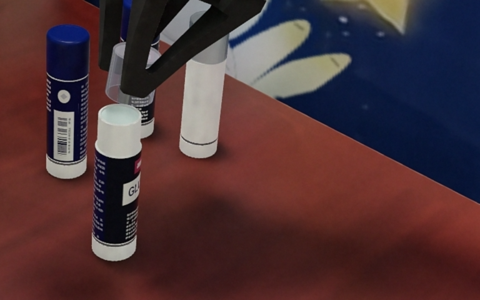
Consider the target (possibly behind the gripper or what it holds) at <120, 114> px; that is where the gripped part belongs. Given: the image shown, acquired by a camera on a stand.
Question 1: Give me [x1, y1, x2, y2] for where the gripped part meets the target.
[80, 40, 190, 150]
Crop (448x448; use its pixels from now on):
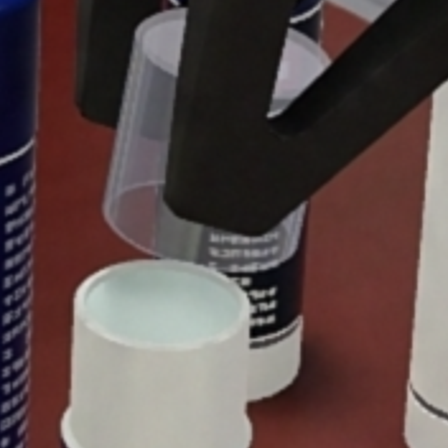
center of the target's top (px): (163, 302)
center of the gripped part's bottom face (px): (200, 225)
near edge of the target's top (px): (160, 348)
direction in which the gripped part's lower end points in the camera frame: [-0.23, 0.86, 0.45]
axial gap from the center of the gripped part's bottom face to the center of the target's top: 11 mm
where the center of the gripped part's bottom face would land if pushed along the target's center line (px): (196, 296)
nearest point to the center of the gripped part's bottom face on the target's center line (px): (166, 230)

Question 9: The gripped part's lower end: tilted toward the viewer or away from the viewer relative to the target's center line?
toward

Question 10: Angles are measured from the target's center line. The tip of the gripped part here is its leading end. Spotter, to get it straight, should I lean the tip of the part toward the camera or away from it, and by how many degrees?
Away from the camera, 4°

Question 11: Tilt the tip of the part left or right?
Right

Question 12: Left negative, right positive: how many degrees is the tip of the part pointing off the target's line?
-8°

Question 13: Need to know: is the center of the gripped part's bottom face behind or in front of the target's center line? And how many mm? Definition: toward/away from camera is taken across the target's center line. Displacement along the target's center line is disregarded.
behind, 2 mm

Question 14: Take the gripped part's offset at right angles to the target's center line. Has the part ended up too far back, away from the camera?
Yes
